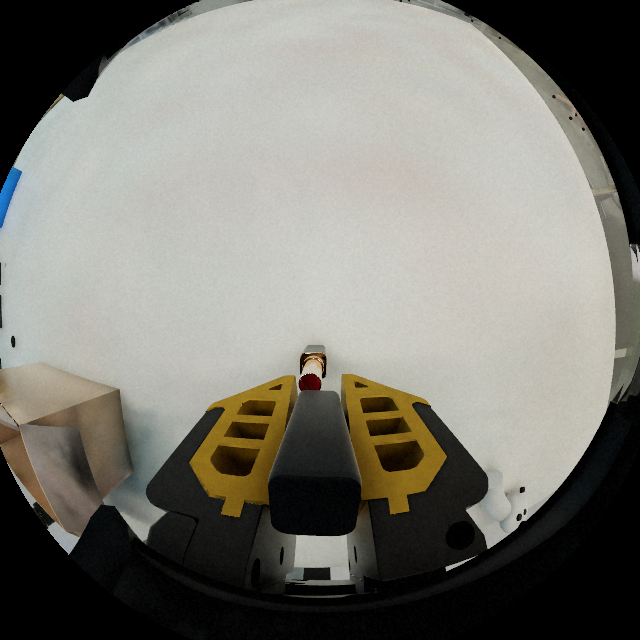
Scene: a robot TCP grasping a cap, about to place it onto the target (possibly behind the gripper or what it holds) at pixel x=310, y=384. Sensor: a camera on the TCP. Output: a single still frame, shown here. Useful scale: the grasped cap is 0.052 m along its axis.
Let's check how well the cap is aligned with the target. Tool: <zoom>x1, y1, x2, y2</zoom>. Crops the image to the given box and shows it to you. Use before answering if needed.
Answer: <zoom>250, 350, 370, 470</zoom>
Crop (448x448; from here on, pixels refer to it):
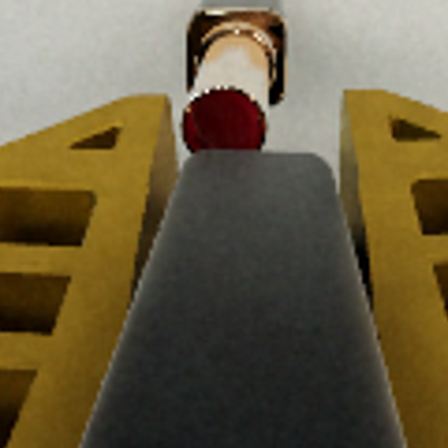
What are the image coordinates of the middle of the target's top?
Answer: (224, 128)
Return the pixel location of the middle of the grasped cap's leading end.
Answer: (255, 223)
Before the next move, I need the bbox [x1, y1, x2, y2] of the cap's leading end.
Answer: [177, 147, 336, 294]
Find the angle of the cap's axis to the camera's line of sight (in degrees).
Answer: 19 degrees
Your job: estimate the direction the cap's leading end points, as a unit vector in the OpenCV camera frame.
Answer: [0.01, 0.04, 1.00]
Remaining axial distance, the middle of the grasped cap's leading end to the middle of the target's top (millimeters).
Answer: 9.7 mm
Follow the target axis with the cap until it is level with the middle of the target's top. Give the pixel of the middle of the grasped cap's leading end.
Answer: (256, 190)
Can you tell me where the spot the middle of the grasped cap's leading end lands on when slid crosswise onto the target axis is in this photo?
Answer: (219, 154)
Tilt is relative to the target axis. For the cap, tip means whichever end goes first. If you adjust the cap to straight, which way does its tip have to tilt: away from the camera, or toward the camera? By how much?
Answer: Toward the camera, 2 degrees
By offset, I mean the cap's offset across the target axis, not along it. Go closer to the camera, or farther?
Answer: Closer.
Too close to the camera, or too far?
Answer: Too far.
